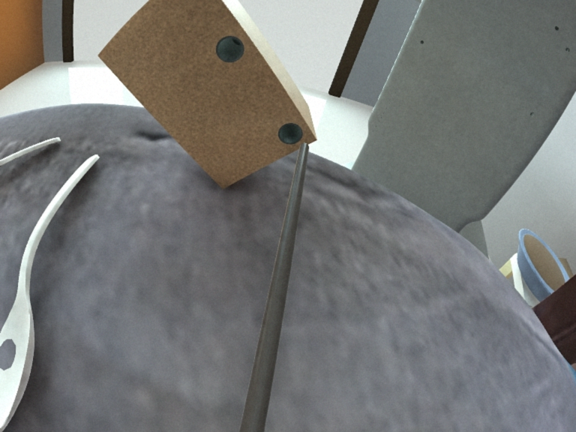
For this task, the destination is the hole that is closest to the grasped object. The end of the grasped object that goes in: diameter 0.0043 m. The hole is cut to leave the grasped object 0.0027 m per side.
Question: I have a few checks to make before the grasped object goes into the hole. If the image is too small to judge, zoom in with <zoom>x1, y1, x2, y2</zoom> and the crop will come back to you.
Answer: <zoom>250, 100, 350, 200</zoom>
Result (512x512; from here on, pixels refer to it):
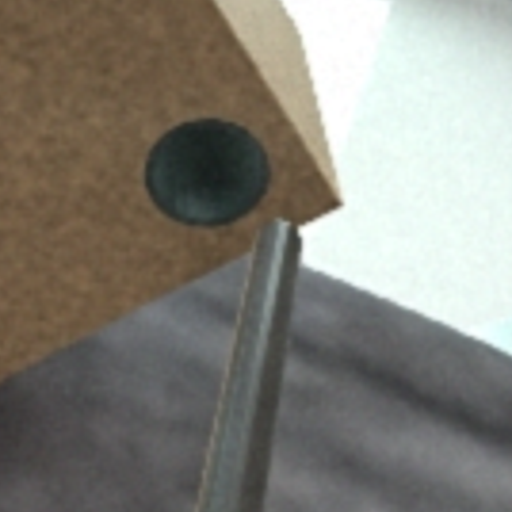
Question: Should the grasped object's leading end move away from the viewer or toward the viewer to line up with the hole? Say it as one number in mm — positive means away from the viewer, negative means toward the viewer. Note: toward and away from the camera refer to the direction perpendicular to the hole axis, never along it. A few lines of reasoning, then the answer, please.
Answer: Leading end at [279, 235], hole at [207, 174]
Gap along the axis ≈ 13.9 mm
Pushed straight in, it lands at [267, 157]
Its miss has a component of 9.6 px toward the viewer
Scale that way ≈ 9.46 px/mm
Offset = 9.6 / 9.46 = 1.0 mm
Final answer: 1.0
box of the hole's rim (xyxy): [154, 127, 260, 219]
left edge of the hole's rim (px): [154, 180]
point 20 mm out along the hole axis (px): [216, 293]
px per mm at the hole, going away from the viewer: 9.4
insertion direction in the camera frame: [-0.03, -0.72, 0.69]
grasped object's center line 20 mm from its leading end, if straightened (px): [302, 380]
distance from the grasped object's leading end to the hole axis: 5.7 mm
